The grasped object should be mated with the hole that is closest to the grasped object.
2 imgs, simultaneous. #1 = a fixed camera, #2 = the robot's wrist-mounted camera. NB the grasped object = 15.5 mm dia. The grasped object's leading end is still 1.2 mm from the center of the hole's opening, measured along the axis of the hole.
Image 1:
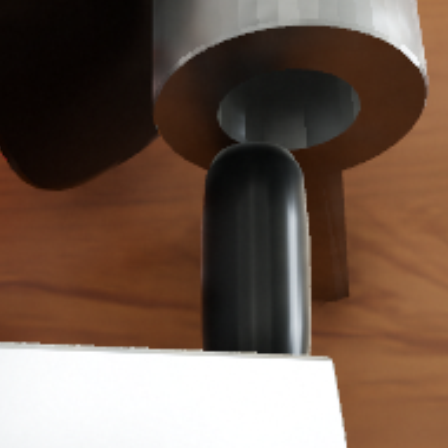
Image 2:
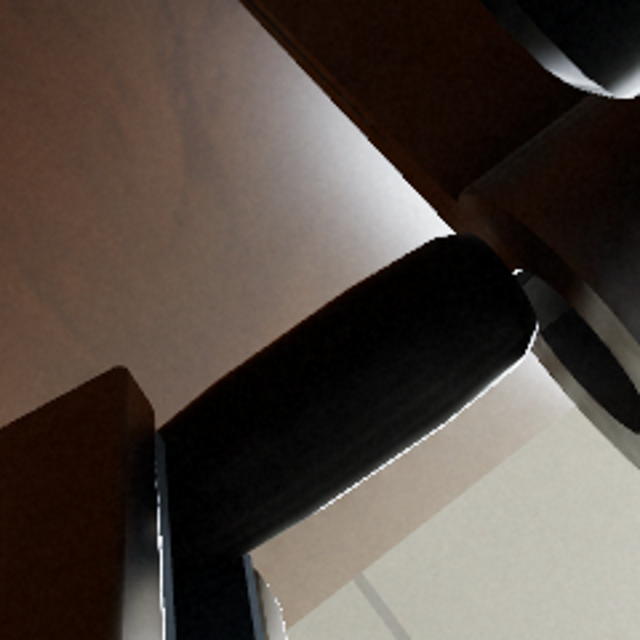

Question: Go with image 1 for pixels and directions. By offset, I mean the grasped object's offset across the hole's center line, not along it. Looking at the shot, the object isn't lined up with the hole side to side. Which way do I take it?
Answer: Right
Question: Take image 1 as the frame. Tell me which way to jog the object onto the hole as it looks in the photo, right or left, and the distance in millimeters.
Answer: Right, 5.4 millimeters
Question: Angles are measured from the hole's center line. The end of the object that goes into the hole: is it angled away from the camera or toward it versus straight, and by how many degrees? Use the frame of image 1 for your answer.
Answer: Toward the camera, 2°
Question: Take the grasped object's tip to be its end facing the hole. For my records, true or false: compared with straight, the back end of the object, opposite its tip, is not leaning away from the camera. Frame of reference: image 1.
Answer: False
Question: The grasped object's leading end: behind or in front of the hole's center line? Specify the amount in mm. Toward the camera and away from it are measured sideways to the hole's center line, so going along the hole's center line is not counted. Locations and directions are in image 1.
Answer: 8.6 mm behind
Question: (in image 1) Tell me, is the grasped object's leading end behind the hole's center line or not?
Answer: yes
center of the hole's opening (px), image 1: [288, 112]
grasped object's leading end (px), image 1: [253, 154]
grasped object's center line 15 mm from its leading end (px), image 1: [254, 245]
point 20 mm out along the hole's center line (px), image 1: [297, 236]
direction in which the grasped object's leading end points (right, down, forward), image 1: [0.04, -0.91, 0.40]
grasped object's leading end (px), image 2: [511, 276]
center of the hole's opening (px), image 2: [580, 352]
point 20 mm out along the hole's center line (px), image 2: [418, 480]
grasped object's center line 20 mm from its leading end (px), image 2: [340, 394]
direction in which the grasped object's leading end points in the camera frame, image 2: [0.82, -0.54, 0.16]
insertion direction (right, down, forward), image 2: [0.79, -0.59, 0.15]
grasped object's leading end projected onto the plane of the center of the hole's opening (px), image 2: [520, 268]
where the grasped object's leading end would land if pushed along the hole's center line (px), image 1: [253, 147]
